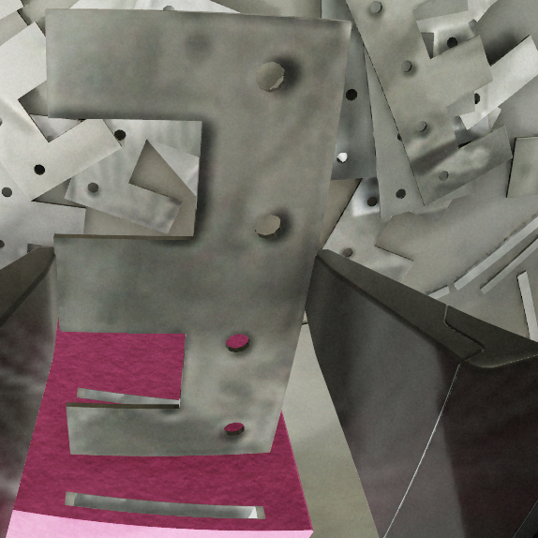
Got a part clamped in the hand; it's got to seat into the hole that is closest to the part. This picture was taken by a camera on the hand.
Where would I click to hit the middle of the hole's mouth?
x=167, y=508
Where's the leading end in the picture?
x=171, y=453
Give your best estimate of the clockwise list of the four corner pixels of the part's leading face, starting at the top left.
x=70, y=449, x=268, y=448, x=269, y=452, x=70, y=454
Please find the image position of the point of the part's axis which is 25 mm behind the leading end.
x=177, y=384
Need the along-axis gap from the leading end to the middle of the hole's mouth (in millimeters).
26.9 mm
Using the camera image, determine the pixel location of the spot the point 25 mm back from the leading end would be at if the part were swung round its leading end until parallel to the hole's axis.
x=195, y=383
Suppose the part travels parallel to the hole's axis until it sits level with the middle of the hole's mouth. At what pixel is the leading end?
x=150, y=511
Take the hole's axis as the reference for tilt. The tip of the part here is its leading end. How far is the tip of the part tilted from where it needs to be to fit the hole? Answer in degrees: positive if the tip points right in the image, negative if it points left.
+8°
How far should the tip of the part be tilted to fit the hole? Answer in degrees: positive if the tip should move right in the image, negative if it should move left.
-8°
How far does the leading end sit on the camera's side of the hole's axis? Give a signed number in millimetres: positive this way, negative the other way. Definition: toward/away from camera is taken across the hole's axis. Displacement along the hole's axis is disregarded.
2.8
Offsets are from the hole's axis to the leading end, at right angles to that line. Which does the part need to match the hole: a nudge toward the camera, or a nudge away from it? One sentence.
It needs a nudge away from the camera.
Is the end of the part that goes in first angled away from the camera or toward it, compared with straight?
away
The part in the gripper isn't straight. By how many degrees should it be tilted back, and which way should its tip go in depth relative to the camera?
4°, tip toward the camera
